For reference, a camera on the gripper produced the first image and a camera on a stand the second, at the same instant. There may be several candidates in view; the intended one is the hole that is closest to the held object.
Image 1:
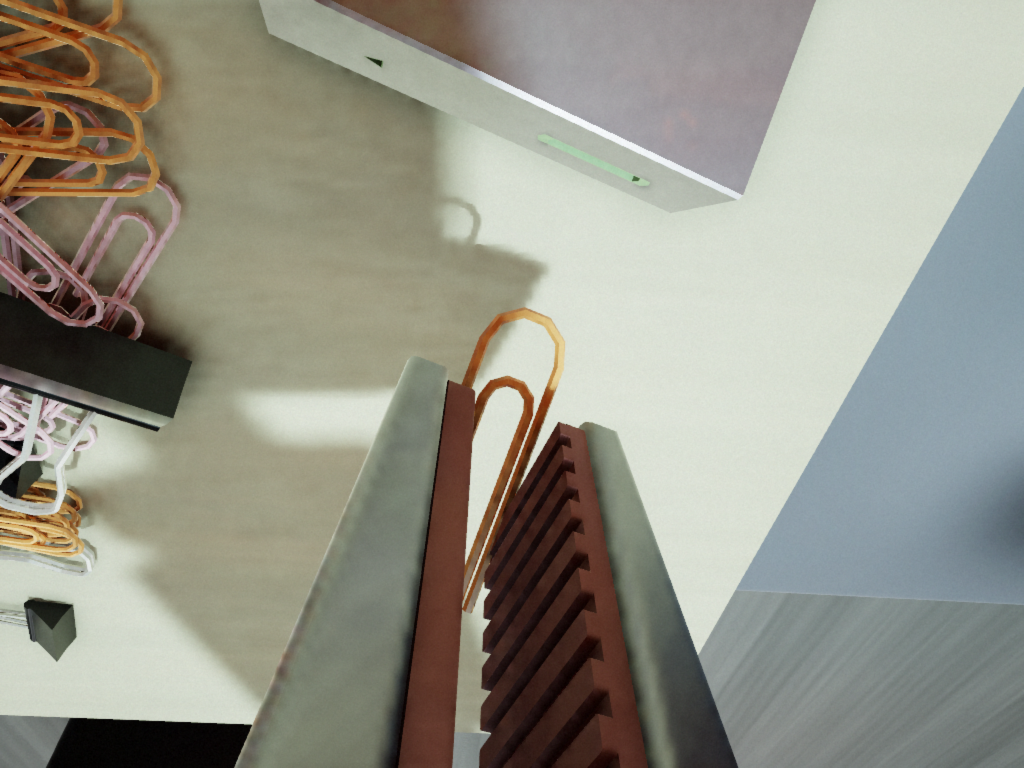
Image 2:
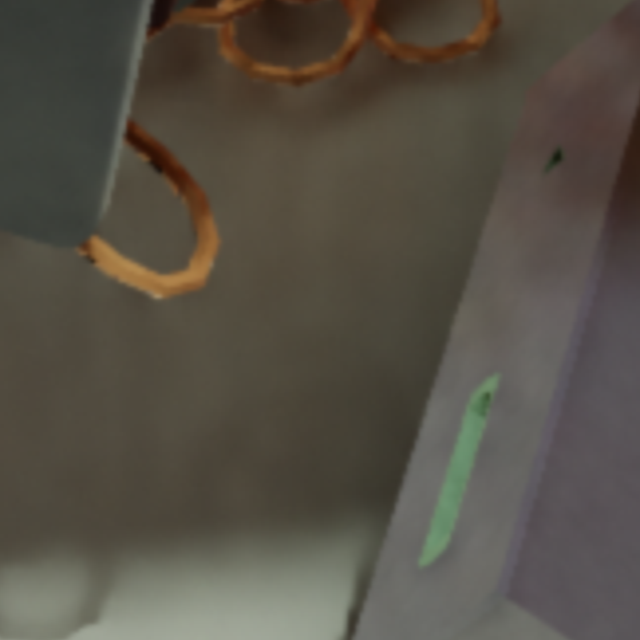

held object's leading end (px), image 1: [537, 312]
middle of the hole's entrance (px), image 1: [594, 161]
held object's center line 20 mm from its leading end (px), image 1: [475, 478]
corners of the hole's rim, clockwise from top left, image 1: [545, 142], [551, 138], [642, 179], [634, 182]
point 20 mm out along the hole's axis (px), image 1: [534, 327]
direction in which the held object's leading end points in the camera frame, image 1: [0.35, -0.94, 0.01]
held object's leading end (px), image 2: [210, 268]
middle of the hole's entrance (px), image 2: [459, 469]
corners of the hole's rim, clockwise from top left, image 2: [470, 404], [494, 385], [448, 536], [423, 554]
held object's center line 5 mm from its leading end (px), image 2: [139, 212]
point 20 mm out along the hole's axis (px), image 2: [166, 273]
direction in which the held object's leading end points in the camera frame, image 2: [0.69, 0.58, 0.43]
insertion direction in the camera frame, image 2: [0.74, 0.52, 0.42]
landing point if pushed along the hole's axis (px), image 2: [477, 448]
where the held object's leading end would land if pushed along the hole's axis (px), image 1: [593, 156]
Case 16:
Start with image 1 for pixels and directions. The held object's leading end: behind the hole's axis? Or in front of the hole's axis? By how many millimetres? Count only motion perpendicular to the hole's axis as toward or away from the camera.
in front, 1.6 mm
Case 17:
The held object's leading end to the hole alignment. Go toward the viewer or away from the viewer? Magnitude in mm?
away, 1.6 mm
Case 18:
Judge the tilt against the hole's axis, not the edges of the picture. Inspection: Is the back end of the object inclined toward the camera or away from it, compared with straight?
The back end is inclined 4° toward the camera.
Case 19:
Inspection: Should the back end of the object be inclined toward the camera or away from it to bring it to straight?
The back end should be inclined 4° away from the camera.
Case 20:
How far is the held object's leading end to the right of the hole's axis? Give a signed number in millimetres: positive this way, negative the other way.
-0.3
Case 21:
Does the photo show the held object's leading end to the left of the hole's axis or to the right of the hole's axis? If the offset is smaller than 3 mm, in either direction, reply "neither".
neither
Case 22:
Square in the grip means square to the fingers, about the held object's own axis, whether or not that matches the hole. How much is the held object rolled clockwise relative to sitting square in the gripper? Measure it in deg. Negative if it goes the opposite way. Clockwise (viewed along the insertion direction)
0
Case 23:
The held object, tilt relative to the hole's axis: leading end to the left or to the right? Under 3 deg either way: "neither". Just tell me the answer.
neither
